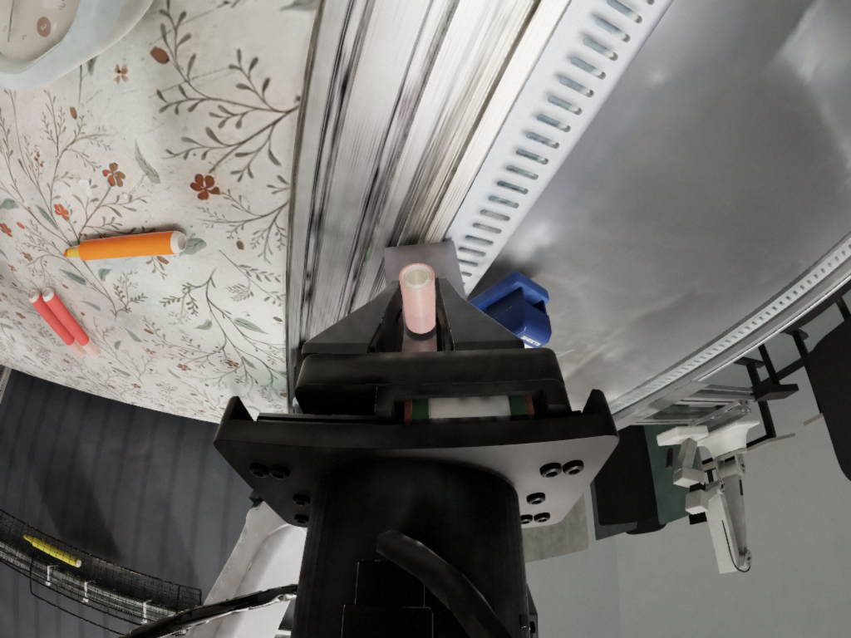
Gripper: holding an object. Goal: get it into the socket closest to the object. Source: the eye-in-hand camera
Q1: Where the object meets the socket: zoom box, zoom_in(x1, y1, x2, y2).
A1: zoom_in(370, 260, 480, 370)
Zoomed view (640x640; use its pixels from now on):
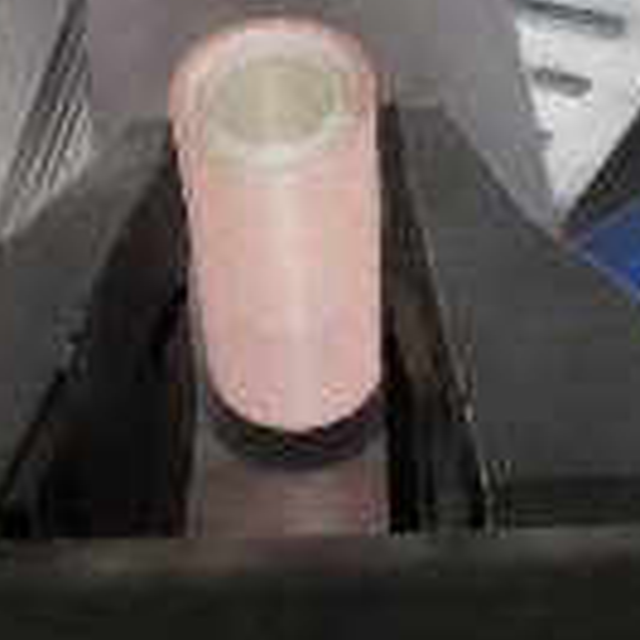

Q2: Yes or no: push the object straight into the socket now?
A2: Yes. It's lined up and straight, so slide it straight in.
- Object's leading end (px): [296, 353]
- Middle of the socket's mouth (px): [296, 385]
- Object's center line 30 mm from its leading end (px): [276, 135]
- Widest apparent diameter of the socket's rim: 197 px
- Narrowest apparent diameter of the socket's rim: 169 px
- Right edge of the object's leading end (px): [384, 346]
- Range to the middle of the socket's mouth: 19.0 cm
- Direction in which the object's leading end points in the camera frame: [0.04, 0.53, 0.85]
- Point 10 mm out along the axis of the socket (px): [292, 322]
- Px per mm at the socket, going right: 11.5
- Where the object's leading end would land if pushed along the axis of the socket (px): [298, 383]
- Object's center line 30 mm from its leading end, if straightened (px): [283, 135]
